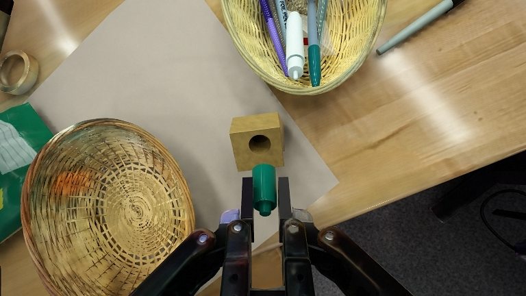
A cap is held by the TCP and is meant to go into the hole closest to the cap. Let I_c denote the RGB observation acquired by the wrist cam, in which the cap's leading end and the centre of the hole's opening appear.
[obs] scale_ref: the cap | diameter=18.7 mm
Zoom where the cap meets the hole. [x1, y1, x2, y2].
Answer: [190, 100, 320, 230]
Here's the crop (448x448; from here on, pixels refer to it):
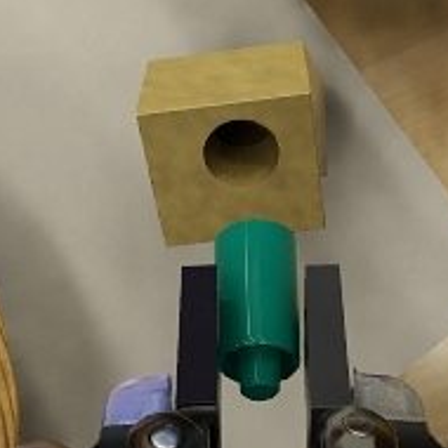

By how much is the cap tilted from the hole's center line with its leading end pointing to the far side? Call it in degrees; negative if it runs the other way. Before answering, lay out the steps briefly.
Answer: Leading end at (255, 246)
30 mm back along its center line: (259, 365)
If it were straight, that would be at (258, 336)
The difference has a component of 33.5 px to the far side
At about 3.88 px/mm, that's 33.5 / 3.88 = 8.6 mm
Its rear end leans asin(8.6 / 30) = 17° that way, so its leading end points to the near side
So: -17

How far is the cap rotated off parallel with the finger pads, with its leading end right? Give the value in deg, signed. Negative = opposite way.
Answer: -1

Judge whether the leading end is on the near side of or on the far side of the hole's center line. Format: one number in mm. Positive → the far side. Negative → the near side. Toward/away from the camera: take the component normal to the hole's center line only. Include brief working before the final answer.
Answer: Leading end at (255, 246), hole at (241, 153)
Gap along the axis ≈ 35.5 mm
Pushed straight in, it lands at (253, 166)
Its miss has a component of 13.3 px to the far side
Scale that way ≈ 3.38 px/mm
Offset = 13.3 / 3.38 = 3.9 mm
So: +3.9

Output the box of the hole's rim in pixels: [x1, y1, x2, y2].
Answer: [203, 119, 279, 186]

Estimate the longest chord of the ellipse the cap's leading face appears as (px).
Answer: 84 px

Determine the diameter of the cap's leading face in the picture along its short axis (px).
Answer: 52 px

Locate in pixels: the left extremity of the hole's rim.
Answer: (203, 154)

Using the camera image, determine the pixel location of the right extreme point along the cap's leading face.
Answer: (297, 245)

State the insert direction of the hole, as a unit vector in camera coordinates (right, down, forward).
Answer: [-0.01, -0.50, 0.87]

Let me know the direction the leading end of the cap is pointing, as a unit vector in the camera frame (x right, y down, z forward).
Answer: [-0.02, -0.73, 0.69]
